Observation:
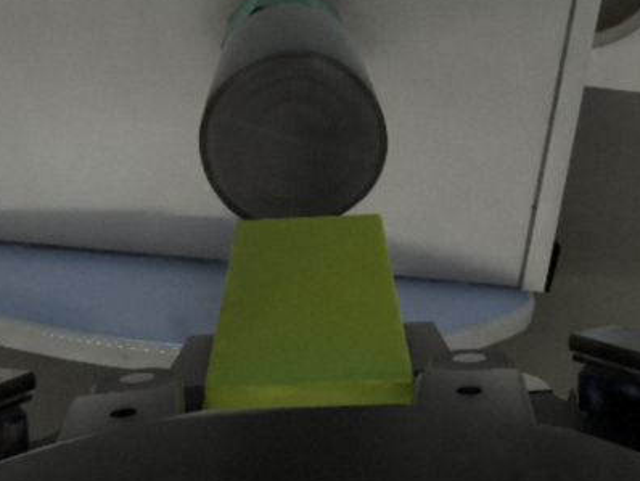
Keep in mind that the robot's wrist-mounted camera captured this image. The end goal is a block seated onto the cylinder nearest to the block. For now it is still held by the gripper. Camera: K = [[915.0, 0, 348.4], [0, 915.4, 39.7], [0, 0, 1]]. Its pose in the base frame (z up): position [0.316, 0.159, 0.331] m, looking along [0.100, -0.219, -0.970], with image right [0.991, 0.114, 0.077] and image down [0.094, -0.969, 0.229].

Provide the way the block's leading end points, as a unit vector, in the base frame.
[0.04, -0.03, -1.00]

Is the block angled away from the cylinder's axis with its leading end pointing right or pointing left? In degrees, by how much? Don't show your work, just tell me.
Right, 2°

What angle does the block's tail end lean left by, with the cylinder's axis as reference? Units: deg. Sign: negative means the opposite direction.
2

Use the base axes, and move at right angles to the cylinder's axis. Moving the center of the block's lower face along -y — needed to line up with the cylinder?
No

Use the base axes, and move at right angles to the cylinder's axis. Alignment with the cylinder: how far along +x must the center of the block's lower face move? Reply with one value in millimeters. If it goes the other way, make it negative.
-6

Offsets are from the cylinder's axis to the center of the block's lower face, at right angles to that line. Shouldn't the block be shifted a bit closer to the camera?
Yes

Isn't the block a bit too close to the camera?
No

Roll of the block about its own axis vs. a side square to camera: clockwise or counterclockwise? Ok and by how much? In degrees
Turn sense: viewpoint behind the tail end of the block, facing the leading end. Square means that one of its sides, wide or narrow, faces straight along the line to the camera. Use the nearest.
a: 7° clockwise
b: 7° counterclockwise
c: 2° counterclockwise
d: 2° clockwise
c

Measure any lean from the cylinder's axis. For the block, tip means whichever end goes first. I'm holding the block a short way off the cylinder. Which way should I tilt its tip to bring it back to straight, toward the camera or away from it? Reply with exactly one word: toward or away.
toward

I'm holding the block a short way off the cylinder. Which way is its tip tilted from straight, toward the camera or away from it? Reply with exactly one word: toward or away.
away
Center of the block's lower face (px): (312, 283)
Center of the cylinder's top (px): (292, 143)
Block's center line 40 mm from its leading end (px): (312, 395)
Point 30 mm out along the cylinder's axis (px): (295, 193)
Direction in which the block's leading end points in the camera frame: [-0.04, -0.20, 0.98]
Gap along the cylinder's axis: 29 mm
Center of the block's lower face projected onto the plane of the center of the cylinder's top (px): (307, 224)
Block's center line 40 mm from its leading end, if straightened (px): (321, 402)
